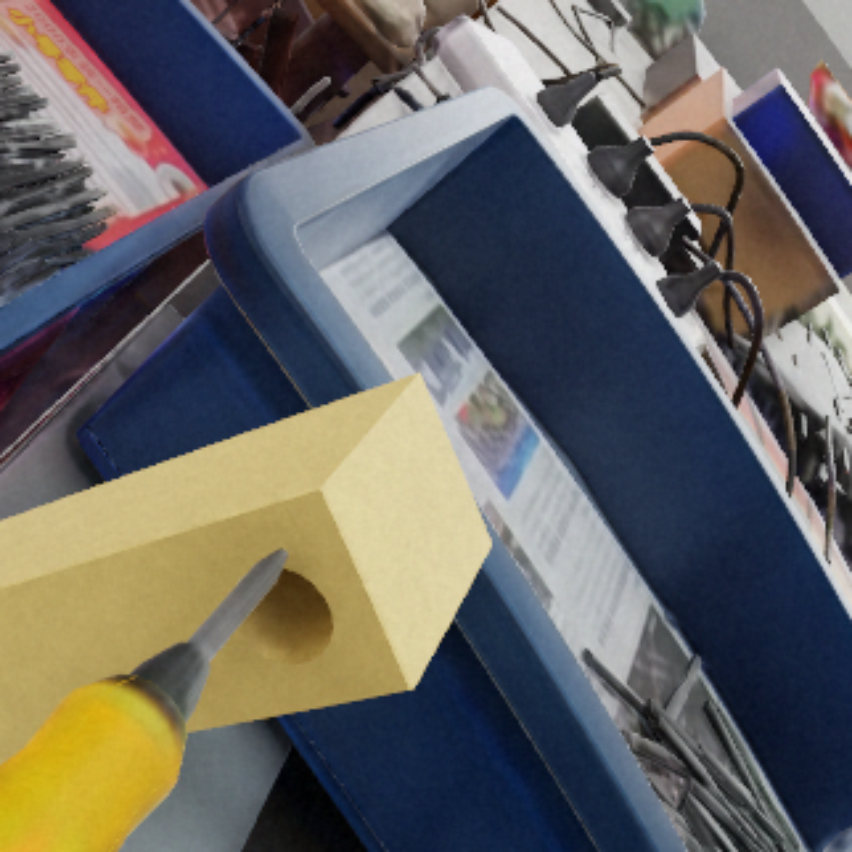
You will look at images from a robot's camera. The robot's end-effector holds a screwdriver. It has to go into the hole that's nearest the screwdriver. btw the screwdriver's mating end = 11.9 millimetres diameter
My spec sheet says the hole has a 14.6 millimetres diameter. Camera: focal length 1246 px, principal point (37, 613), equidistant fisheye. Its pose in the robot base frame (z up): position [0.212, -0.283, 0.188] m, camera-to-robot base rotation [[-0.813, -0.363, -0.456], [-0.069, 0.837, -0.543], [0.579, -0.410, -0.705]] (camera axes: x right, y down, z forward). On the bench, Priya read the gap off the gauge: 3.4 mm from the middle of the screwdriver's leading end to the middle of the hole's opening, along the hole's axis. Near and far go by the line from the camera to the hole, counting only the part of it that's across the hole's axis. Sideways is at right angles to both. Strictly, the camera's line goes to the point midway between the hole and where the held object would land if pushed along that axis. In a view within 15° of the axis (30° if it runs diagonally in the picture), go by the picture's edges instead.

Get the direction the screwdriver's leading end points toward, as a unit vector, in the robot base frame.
[-0.57, -0.82, 0.01]
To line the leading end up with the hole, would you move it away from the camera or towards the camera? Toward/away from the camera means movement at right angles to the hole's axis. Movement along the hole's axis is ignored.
away
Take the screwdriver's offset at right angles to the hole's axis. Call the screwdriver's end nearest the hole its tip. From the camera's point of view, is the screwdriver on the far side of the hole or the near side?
The near side
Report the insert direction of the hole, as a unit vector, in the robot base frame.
[-0.58, -0.82, 0.00]
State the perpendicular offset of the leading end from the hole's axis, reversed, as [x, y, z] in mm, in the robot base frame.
[-6.2, 4.4, -8.5]
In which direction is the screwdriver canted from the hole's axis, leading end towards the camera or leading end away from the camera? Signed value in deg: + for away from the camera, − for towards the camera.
-1
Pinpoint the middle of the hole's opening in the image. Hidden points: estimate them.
(281, 616)
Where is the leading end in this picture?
(282, 553)
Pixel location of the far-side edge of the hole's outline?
(253, 649)
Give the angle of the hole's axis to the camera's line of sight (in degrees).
37
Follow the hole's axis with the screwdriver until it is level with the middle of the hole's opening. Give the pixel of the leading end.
(292, 542)
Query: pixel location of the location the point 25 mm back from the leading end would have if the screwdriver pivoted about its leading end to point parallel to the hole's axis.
(196, 654)
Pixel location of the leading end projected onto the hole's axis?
(271, 629)
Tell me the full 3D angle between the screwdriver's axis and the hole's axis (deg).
1
